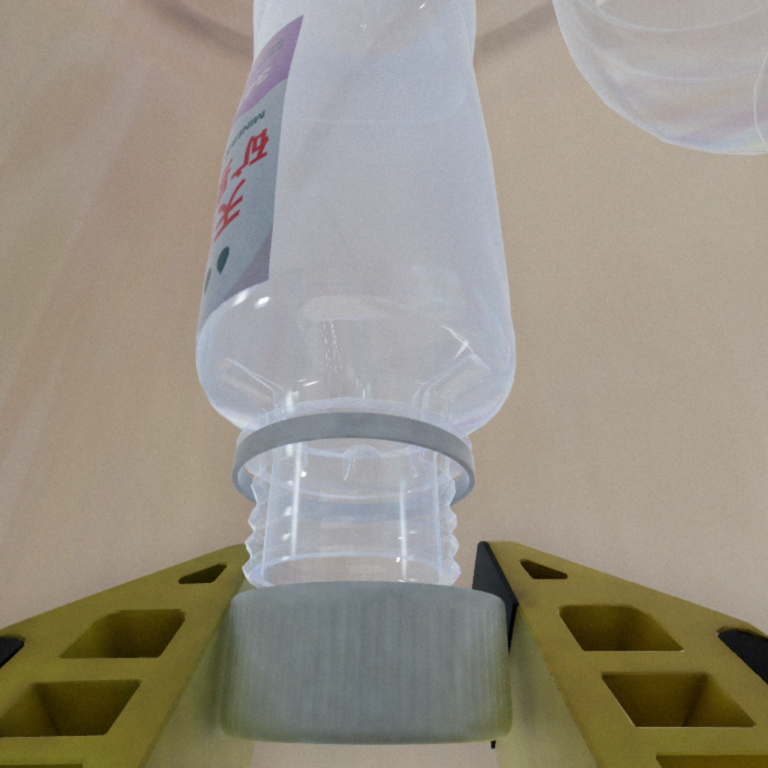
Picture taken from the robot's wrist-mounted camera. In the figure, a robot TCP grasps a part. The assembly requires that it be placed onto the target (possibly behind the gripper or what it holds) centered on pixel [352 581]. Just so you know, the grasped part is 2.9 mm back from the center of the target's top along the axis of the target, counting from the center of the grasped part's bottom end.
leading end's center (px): (368, 604)
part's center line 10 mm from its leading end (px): (367, 691)
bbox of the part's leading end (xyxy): [232, 580, 504, 620]
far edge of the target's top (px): (352, 601)
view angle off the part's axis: 82°
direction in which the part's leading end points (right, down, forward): [0.01, -0.88, 0.47]
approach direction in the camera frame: [0.00, -0.86, 0.51]
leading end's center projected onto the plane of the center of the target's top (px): (368, 581)
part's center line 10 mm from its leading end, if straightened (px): (367, 691)

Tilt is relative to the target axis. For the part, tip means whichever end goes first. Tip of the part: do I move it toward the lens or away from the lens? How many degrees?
Away from the lens, 2°

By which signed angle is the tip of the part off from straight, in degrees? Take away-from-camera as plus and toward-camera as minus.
-2°

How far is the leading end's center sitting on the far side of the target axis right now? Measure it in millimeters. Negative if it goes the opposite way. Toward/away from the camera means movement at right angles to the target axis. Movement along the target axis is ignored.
-0.1
